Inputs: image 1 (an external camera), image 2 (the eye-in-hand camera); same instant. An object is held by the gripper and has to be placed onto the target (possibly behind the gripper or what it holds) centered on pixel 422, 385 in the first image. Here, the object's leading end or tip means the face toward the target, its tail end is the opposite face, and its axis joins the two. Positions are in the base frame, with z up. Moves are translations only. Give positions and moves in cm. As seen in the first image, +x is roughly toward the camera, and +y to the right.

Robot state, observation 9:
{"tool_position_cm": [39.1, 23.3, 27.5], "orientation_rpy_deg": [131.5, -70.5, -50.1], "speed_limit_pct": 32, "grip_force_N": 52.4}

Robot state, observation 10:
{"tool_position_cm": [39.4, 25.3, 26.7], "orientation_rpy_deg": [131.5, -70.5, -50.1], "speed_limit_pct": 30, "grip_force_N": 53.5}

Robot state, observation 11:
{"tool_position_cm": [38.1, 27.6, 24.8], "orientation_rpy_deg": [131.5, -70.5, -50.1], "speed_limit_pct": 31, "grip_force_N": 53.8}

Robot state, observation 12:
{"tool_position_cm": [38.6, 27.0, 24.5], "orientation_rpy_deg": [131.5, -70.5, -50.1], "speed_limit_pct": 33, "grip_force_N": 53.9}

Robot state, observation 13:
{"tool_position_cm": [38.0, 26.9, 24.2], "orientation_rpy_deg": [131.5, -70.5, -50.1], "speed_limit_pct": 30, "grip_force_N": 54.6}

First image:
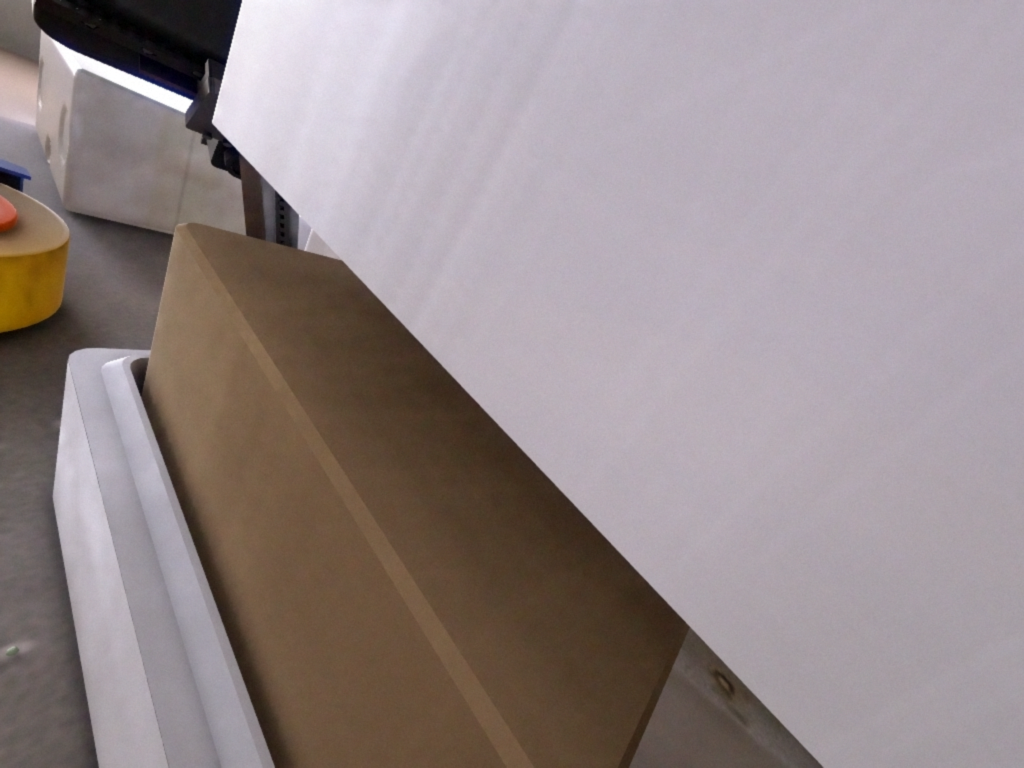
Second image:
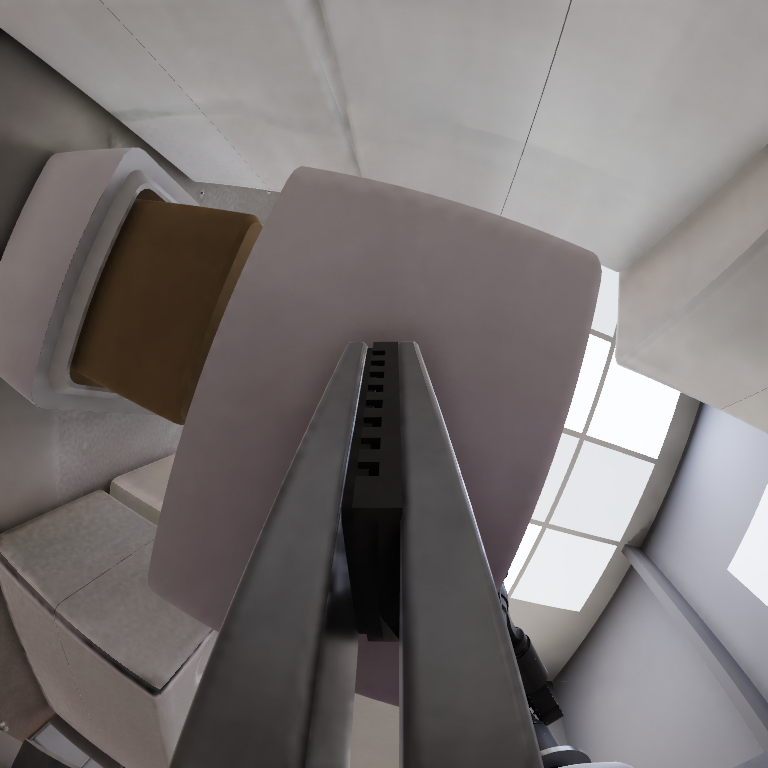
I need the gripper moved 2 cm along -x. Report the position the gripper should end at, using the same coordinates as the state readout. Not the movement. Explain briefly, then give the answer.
Now at [38.0, 26.9, 24.2]
Move by [-2.0, 0.0, 0.0]
x: 38.0 - 2.0 = 36.0
y: 26.9 + 0.0 = 26.9
z: 24.2 + 0.0 = 24.2
Final answer: [36.0, 26.9, 24.2]
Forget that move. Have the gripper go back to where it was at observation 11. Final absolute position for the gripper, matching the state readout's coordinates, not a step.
[38.1, 27.6, 24.8]
